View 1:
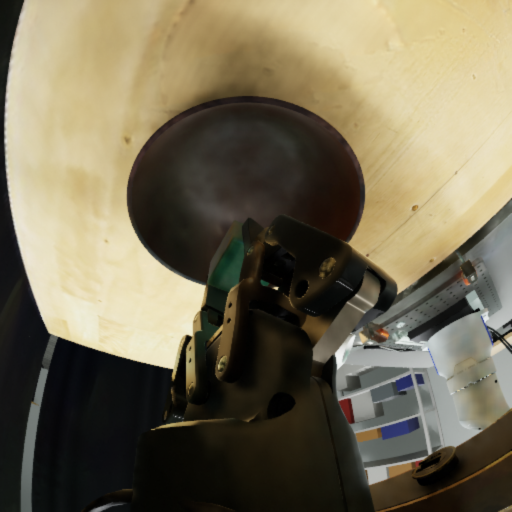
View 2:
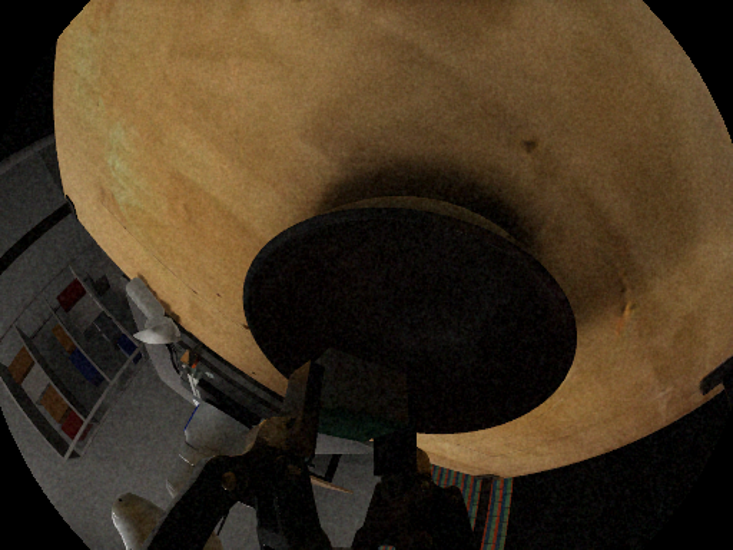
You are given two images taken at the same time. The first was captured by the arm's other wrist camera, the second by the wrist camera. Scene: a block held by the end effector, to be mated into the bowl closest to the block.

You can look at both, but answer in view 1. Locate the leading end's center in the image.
(244, 251)
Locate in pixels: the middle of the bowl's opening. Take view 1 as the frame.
(246, 221)
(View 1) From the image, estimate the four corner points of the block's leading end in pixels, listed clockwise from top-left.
(234, 218), (281, 240), (253, 279), (209, 262)
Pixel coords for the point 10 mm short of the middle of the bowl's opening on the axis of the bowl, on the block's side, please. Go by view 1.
(247, 231)
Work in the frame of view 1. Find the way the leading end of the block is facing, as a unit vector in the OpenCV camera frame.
[-0.07, -0.56, 0.83]
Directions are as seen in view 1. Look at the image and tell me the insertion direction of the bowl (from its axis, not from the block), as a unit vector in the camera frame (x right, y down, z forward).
[-0.05, -0.74, 0.67]
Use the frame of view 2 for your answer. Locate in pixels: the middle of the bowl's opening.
(395, 374)
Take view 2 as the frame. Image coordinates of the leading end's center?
(349, 376)
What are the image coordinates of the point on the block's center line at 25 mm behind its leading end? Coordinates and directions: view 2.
(345, 426)
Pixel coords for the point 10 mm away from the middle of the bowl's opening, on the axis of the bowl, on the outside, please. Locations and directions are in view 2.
(391, 392)
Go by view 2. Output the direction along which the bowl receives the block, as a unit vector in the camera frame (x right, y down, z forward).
[0.27, -0.61, 0.75]
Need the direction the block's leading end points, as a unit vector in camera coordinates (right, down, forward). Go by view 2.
[0.04, -0.65, 0.76]
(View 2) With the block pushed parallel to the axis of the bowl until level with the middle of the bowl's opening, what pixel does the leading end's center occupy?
(355, 362)
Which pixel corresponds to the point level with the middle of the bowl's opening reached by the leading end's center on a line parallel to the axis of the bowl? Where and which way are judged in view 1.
(244, 243)
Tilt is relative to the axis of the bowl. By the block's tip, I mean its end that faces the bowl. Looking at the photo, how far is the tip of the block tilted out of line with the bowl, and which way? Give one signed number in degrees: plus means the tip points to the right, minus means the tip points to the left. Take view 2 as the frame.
-14°
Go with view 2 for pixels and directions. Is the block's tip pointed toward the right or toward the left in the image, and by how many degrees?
Toward the left, 14°
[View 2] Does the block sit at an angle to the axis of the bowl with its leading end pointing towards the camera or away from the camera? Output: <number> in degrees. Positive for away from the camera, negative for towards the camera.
0
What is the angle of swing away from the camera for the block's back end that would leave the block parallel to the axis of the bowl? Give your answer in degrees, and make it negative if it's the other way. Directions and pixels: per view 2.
0
